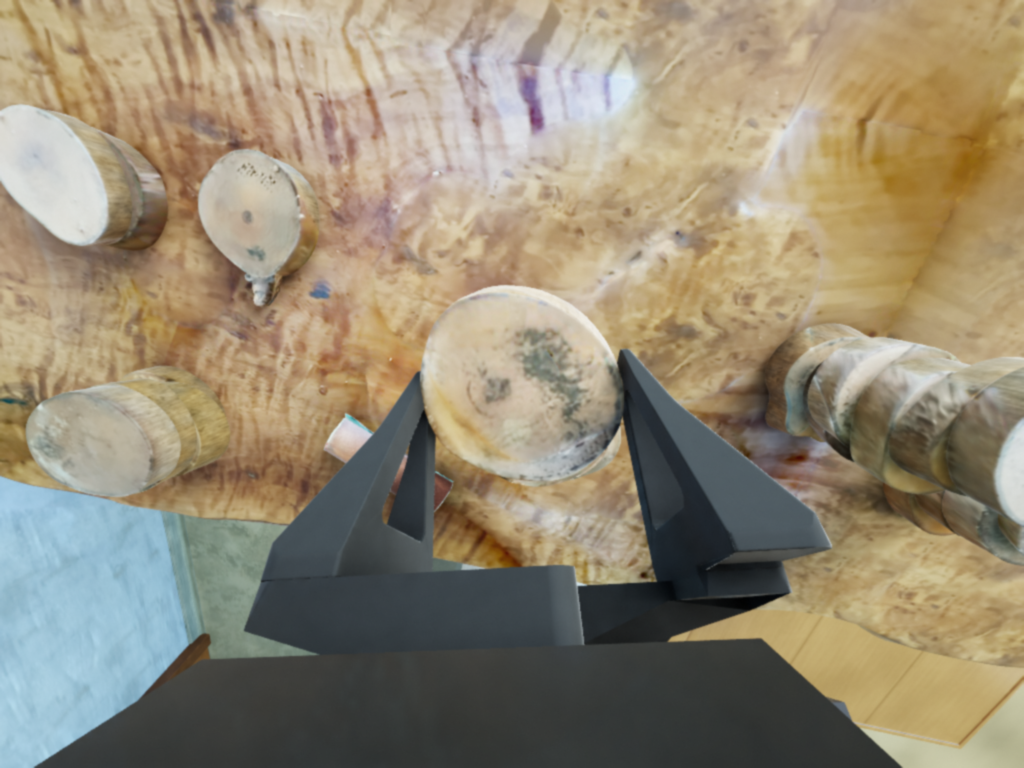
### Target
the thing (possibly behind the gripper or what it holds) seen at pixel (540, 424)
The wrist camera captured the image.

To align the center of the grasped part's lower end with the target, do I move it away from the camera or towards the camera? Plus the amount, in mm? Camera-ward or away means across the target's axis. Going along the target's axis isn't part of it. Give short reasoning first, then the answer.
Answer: Leading end at (526, 374), target at (540, 424)
Gap along the axis ≈ 18.3 mm
Pushed straight on, it lands at (526, 363)
Its miss has a component of 61.4 px towards the camera
Scale that way ≈ 1.95 px/mm
Offset = 61.4 / 1.95 = 31.5 mm
Final answer: Away, 31.5 mm
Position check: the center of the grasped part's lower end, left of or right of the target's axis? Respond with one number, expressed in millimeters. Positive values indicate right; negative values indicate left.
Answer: -5.5
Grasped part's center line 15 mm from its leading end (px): (526, 386)
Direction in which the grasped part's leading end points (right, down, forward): [0.03, -0.35, 0.94]
